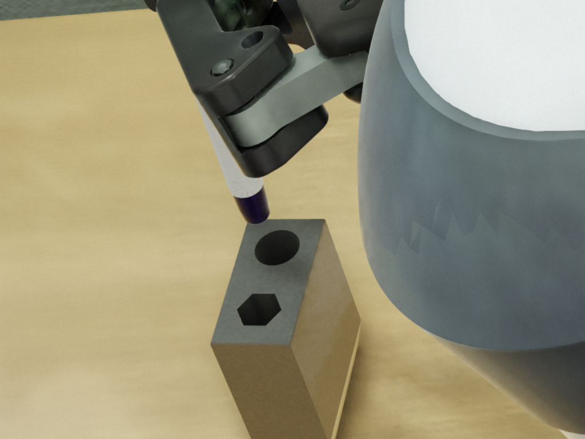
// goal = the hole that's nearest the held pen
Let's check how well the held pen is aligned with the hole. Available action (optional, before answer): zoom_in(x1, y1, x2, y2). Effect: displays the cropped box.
zoom_in(200, 150, 330, 280)
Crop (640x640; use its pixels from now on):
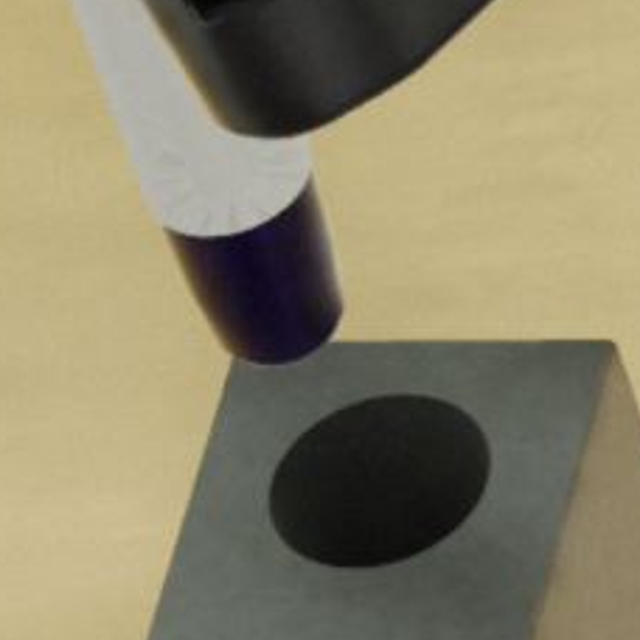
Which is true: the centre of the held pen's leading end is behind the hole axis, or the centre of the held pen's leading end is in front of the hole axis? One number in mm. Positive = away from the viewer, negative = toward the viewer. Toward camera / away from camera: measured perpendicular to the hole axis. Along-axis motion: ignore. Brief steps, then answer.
Leading end at [287, 336], hole at [379, 480]
Gap along the axis ≈ 12.2 mm
Pushed straight in, it lands at [338, 469]
Its miss has a component of 25.1 px away from the viewer
Scale that way ≈ 11.6 px/mm
Offset = 25.1 / 11.6 = 2.2 mm
So: +2.2
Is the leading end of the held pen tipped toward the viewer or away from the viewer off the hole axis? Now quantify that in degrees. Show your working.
If it were straight, the held pen would be seen about 46° from end-on
It's seen about 46° from end-on
Its tail end leans 46 - 46 = 0°
So: 0°
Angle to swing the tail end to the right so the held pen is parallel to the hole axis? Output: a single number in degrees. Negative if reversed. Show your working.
Leading end at [287, 336]
10 mm back along its center line: [246, 223]
If it were straight, that would be at [244, 224]
The difference has a component of 2.8 px to the right
At about 16.73 px/mm, that's 2.8 / 16.73 = 0.2 mm
Its tail end leans asin(0.2 / 10) = 1° that way, so its leading end points to the left
So: -1
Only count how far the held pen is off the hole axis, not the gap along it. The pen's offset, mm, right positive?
-2.1 mm
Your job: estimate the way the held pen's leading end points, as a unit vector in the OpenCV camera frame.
[0.23, 0.68, 0.70]
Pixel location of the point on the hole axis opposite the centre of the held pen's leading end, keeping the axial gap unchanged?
[328, 347]
